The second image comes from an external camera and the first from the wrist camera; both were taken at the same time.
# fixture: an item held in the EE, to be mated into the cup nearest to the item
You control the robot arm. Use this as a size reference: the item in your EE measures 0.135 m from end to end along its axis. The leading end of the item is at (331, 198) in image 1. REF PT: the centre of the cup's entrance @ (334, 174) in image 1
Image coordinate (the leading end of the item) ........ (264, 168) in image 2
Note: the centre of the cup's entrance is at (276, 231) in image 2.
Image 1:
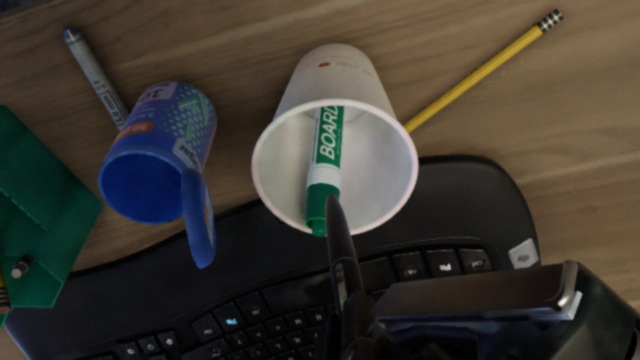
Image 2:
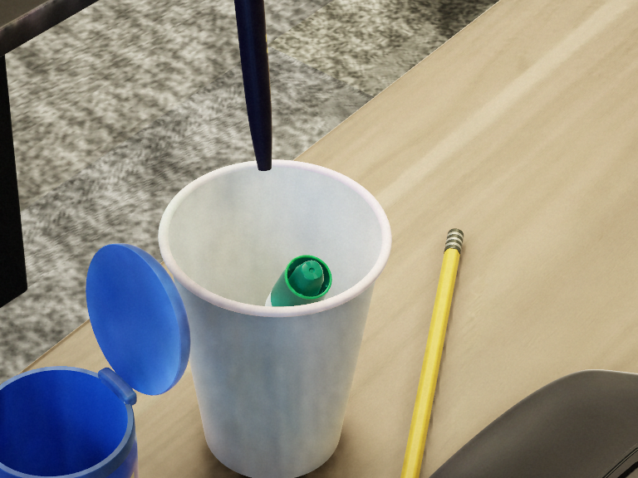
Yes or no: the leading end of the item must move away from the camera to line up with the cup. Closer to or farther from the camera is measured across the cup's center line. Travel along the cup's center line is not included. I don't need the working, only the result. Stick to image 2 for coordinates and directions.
no

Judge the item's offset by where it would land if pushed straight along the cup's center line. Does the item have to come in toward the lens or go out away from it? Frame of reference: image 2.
in
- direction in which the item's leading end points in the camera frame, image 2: [0.07, 0.90, 0.43]
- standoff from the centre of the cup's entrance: 28 mm

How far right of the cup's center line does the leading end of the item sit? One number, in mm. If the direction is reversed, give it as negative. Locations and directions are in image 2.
-5
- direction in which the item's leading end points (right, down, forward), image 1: [-0.05, -0.35, 0.94]
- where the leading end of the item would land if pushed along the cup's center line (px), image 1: (331, 165)

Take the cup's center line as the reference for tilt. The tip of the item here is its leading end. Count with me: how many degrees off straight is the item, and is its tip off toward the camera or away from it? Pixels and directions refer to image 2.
15.5 degrees, toward the camera.

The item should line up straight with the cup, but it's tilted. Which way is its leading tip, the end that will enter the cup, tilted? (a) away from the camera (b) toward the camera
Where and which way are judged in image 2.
b
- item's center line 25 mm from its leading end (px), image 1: (335, 219)
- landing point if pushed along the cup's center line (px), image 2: (263, 225)
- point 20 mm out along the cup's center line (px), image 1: (334, 197)

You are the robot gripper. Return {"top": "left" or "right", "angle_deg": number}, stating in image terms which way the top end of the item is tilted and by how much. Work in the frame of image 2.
{"top": "left", "angle_deg": 6.1}
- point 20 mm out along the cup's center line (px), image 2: (277, 191)
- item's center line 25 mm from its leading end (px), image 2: (258, 105)

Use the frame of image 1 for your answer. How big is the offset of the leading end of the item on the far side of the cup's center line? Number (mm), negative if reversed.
-6

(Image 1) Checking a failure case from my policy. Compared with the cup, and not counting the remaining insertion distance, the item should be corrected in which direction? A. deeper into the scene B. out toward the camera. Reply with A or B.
A
